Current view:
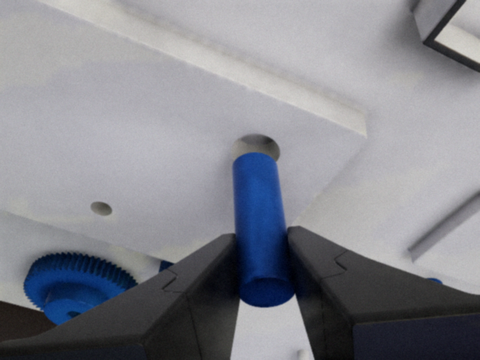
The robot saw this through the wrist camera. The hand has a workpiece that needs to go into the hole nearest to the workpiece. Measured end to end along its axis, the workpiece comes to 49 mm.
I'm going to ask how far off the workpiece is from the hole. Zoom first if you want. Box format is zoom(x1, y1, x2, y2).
zoom(130, 30, 410, 310)
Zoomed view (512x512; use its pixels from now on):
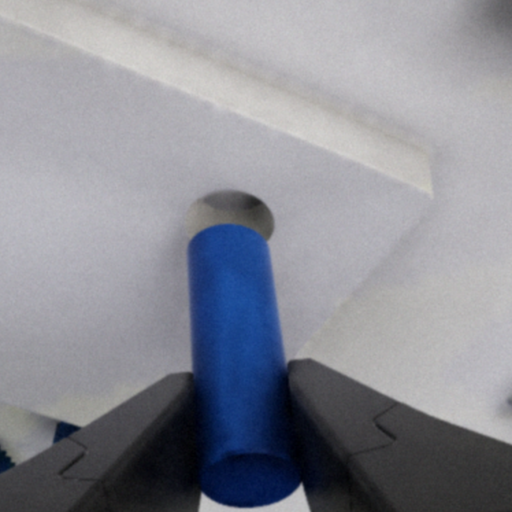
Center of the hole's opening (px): [229, 224]
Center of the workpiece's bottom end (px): [228, 252]
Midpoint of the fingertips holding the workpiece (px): [252, 384]
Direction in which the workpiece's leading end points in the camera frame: [-0.04, -0.70, 0.71]
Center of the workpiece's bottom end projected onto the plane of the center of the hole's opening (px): [230, 217]
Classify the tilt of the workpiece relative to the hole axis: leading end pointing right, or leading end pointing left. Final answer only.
Left
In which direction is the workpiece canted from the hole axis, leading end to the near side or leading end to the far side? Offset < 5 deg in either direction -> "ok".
ok
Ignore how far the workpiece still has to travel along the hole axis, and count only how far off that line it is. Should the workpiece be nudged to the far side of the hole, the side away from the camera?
Yes
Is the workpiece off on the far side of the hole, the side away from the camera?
No
